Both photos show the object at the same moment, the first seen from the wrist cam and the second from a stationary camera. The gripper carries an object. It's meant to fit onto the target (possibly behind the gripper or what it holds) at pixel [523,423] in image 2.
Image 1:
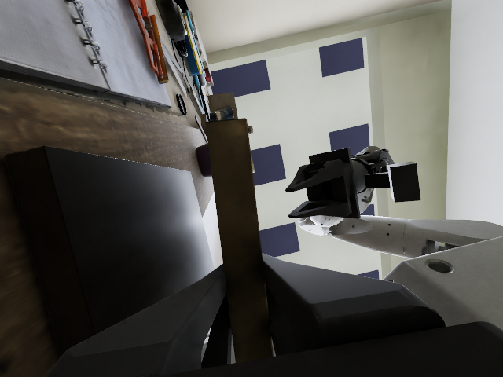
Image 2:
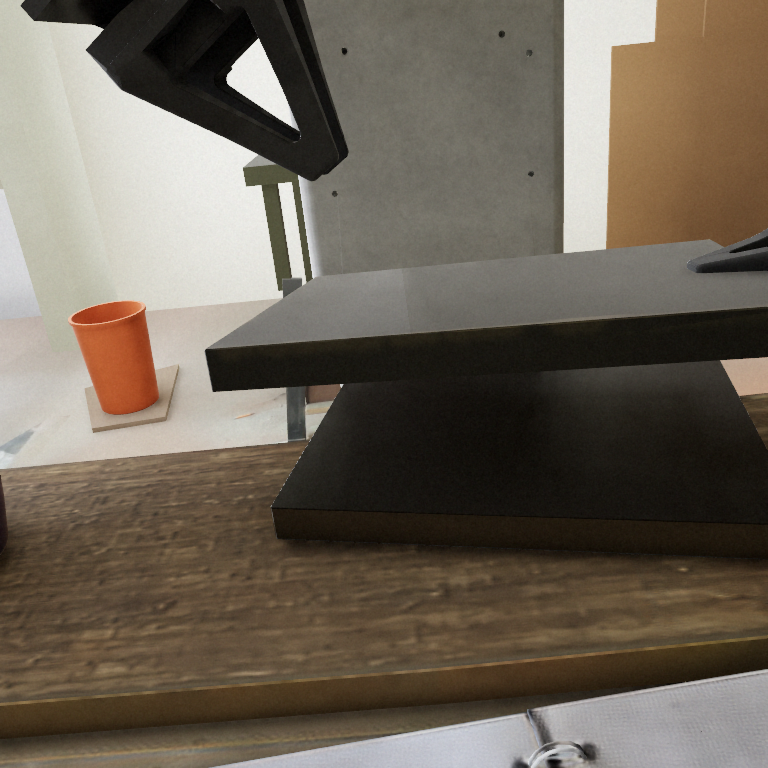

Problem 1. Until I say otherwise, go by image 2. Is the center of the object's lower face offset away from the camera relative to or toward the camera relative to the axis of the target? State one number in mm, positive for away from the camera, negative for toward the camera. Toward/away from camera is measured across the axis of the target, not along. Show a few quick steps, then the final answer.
Image 2: leading end at (499,322), target at (523,423)
Image 1: leading end at (233,234), target at (179,245)
Let g be the gap along the axis, d the offset away from image 2's camera, and s the offset to the right in image 2
s ≈ -9.0 mm
In image 2 it looks 43.5 mm out along the axis: 0.89 g + 0.47 d + 0.01 s = 43.5
In image 1 it looks 1.9 mm across the axis (down is positive): 0.96 d + 0.29 s = 1.9
Solving: g = 46.5 mm, d = 4.7 mm
Answer: 4.7

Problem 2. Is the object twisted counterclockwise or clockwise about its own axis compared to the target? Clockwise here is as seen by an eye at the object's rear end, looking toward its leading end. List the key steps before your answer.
Across its leading end, its midline runs from (276,339) to (754,302)
Matched to the target, that would run from (279,337) to (756,304)
So it's rolled about 2° counterclockwise
Answer: Counterclockwise

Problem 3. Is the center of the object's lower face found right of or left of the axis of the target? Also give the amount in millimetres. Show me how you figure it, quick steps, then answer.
Leading end at (499,322), target at (523,423)
Gap along the axis ≈ 46.8 mm
Pushed straight on, it lands at (503,419)
Its miss has a component of 20.3 px left
Scale that way ≈ 2.25 px/mm
Offset = 20.3 / 2.25 = 9.0 mm
Answer: Left, 9.0 mm

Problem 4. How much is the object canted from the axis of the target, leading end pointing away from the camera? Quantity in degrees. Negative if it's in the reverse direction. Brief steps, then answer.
If it were straight, the object would be seen about 70° from end-on
It's seen about 77° from end-on
Its rear end leans 77 - 70 = 7° away from the camera, so its leading end points toward the camera
Answer: -7
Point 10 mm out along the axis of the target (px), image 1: (190,242)
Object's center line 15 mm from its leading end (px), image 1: (249,232)
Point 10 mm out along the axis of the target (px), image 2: (523,403)
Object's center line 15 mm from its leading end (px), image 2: (497,288)
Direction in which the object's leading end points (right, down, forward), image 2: [0.12, 0.95, 0.29]
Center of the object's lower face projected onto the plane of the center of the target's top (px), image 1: (183,246)
